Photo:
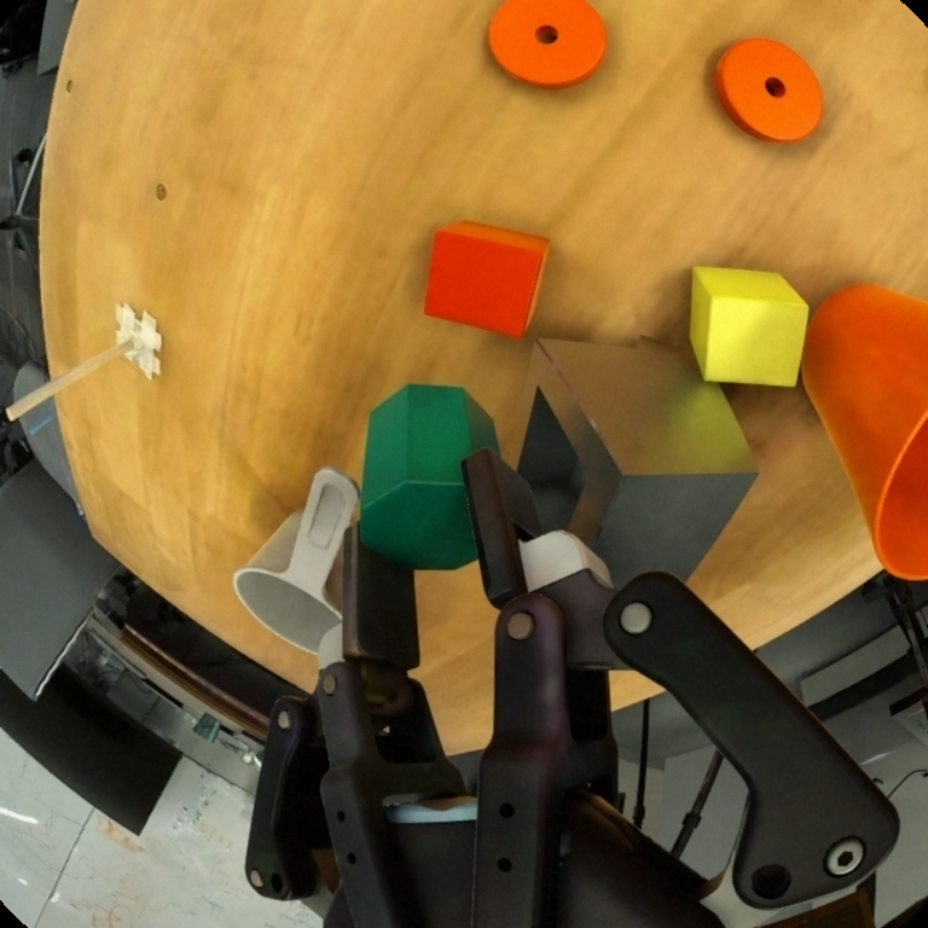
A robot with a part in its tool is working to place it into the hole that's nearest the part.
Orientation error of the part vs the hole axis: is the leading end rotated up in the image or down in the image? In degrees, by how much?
down, 3 degrees
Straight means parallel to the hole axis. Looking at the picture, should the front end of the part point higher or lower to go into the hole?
higher
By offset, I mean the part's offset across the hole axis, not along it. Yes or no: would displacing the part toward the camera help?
Yes
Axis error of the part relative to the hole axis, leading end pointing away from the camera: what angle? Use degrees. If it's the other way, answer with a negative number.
-1
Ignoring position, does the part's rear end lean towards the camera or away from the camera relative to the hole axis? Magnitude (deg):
away, 1 degree
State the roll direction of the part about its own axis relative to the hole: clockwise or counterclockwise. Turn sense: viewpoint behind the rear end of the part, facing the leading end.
clockwise
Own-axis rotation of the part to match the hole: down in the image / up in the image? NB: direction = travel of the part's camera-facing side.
up
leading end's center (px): (496, 480)
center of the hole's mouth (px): (542, 482)
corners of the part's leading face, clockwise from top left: (494, 414), (515, 511), (498, 554), (482, 457)
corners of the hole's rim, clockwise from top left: (537, 384), (588, 476), (544, 583), (512, 486)
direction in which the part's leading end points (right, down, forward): [0.98, 0.05, 0.17]
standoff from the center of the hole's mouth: 13.1 mm
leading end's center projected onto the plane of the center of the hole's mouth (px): (539, 480)
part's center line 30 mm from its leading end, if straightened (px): (390, 481)
